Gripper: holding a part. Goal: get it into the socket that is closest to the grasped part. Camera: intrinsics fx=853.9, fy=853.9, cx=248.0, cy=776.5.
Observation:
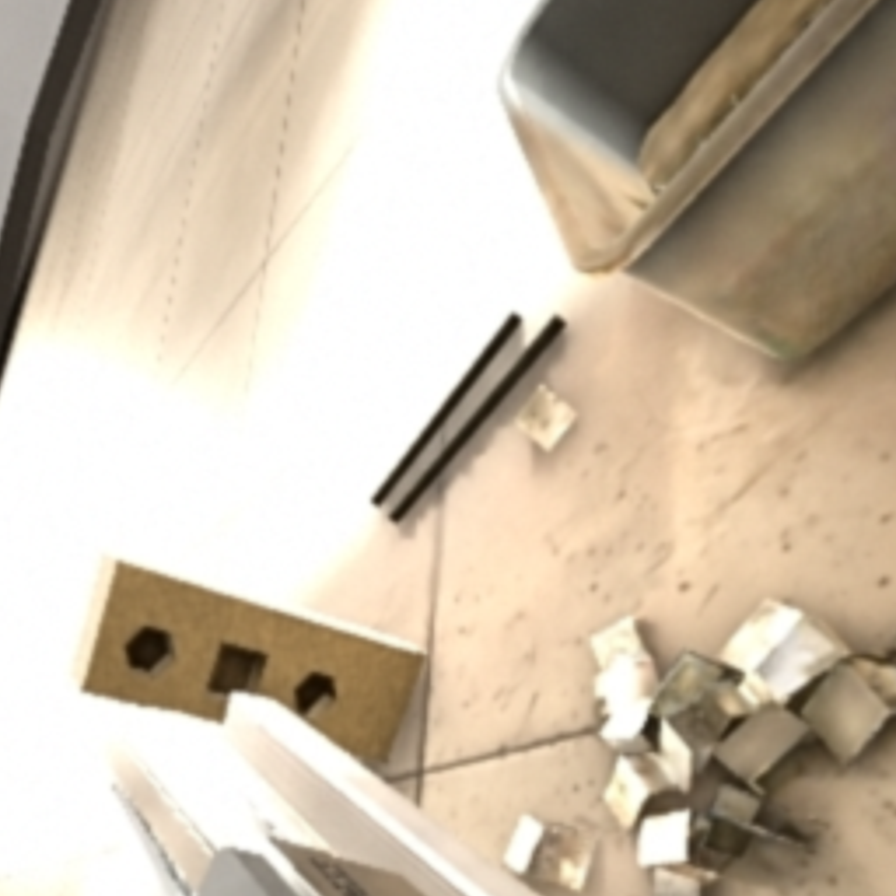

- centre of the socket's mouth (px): (237, 674)
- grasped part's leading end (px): (247, 720)
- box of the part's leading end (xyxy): [219, 692, 275, 747]
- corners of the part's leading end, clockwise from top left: (232, 692), (275, 702), (261, 747), (219, 738)
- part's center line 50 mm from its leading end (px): (281, 749)
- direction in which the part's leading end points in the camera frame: [-0.30, -0.32, 0.90]

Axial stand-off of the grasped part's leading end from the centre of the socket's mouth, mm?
Can't tell exactly at this size: roughly 6 to 52 mm. A closer look would settle it.
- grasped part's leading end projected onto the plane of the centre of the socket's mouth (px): (224, 701)
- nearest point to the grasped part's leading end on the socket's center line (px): (260, 691)

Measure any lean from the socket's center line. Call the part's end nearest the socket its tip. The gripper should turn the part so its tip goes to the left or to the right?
So the tip goes to the left.

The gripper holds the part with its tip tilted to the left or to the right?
The tip is tilted to the right.

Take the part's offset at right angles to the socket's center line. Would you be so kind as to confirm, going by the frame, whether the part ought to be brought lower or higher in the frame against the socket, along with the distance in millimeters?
Higher, 14 mm

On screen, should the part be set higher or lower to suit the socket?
higher

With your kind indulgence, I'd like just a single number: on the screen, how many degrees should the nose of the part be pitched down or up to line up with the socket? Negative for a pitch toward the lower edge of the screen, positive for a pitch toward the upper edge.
+2.4°

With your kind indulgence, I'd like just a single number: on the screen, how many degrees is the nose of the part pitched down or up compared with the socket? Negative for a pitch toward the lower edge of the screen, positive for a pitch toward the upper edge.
-2.4°

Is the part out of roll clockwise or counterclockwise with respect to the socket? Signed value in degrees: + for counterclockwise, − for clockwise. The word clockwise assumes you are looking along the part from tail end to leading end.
1.6
